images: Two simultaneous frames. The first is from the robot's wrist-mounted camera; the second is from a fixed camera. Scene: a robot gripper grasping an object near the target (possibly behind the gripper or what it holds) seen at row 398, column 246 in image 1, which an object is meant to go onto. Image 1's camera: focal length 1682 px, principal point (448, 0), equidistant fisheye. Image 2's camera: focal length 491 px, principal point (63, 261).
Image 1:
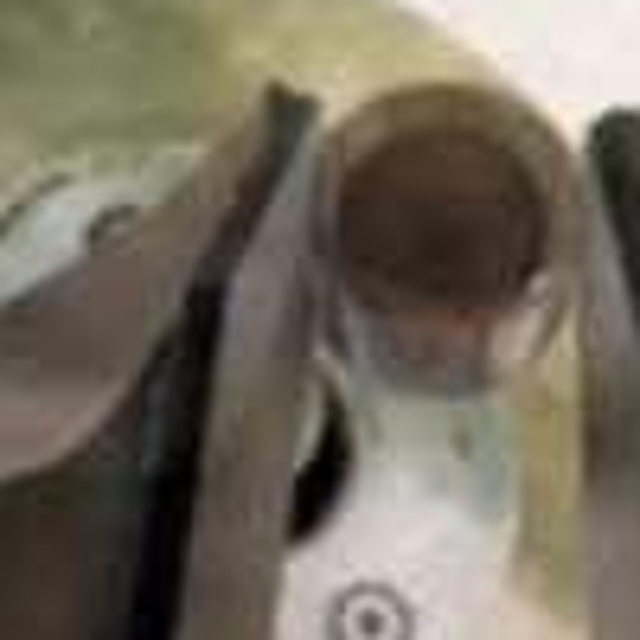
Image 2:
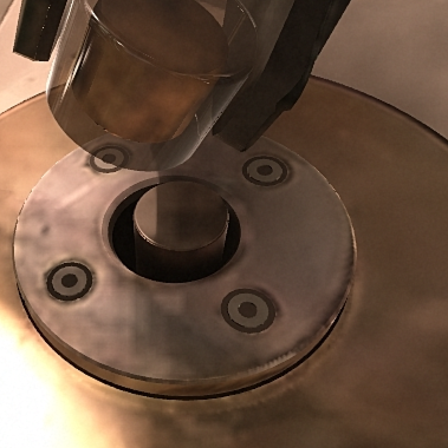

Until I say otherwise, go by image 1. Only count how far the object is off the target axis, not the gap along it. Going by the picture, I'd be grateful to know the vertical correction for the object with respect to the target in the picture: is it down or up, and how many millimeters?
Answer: Down, 4.0 mm

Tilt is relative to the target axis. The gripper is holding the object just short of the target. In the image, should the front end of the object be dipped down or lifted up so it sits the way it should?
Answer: up

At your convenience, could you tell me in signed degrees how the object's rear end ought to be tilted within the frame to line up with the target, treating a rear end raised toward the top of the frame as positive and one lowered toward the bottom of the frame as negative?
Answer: -2°

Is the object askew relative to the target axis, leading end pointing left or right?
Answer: Right

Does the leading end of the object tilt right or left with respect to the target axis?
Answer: Right

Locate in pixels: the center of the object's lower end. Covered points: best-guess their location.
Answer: (439, 282)

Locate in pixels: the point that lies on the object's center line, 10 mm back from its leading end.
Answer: (441, 232)

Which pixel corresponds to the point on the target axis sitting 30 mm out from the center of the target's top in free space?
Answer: (359, 296)

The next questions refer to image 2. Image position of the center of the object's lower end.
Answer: (124, 108)

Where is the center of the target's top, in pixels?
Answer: (180, 212)

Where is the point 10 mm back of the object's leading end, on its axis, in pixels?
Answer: (151, 53)

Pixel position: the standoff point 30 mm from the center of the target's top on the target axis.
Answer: (187, 79)

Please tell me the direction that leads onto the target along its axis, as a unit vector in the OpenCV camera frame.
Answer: [0.15, 0.58, 0.80]

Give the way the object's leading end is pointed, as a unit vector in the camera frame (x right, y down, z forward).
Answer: [-0.26, 0.47, 0.84]

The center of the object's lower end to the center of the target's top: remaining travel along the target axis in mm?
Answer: 28.0 mm

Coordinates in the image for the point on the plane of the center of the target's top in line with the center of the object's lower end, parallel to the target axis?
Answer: (132, 227)

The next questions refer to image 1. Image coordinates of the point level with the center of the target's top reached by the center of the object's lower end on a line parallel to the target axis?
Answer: (326, 377)

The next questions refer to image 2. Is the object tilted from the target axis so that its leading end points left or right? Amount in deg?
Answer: 25° left

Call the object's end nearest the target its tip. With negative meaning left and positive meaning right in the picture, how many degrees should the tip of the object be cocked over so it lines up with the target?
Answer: 25°

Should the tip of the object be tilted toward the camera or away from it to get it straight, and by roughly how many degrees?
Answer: Toward the camera, 4°

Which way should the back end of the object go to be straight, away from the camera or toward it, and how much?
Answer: Away from the camera, 4 degrees.

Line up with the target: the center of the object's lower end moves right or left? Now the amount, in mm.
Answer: 9.2 mm right

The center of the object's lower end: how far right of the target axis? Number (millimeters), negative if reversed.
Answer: -9.2
